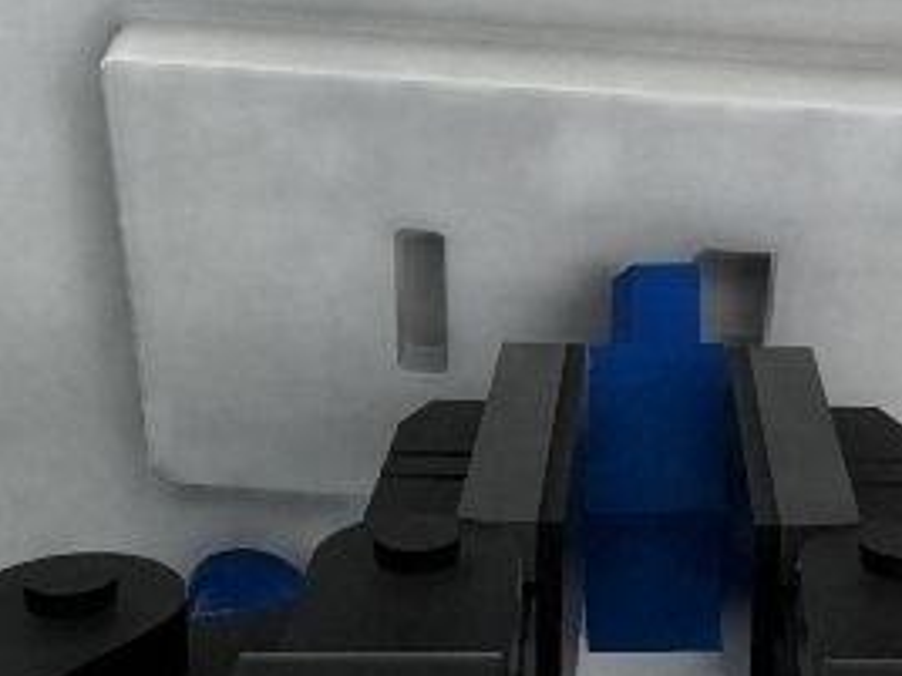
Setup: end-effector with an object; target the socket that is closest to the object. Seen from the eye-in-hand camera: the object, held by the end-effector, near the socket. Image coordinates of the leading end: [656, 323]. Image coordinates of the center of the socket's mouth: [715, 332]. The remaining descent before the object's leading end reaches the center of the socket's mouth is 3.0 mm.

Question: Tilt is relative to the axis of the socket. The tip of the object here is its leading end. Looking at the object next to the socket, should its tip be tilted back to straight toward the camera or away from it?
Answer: Its tip should be tilted back away from the camera.
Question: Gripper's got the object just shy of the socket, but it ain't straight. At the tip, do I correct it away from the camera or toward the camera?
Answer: Away
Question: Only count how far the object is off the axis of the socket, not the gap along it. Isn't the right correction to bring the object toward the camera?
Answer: No
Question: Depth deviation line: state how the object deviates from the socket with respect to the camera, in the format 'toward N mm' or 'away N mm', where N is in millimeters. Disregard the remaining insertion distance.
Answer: toward 3.0 mm
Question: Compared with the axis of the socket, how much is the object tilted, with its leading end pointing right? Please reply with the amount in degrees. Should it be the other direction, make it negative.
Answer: -4
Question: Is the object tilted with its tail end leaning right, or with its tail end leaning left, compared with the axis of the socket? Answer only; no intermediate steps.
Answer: Right
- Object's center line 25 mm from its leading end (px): [655, 567]
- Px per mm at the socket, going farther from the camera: 8.5
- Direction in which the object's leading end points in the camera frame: [-0.01, -0.70, 0.71]
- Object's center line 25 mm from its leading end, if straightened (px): [637, 524]
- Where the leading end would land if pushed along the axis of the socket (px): [658, 302]
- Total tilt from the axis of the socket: 13°
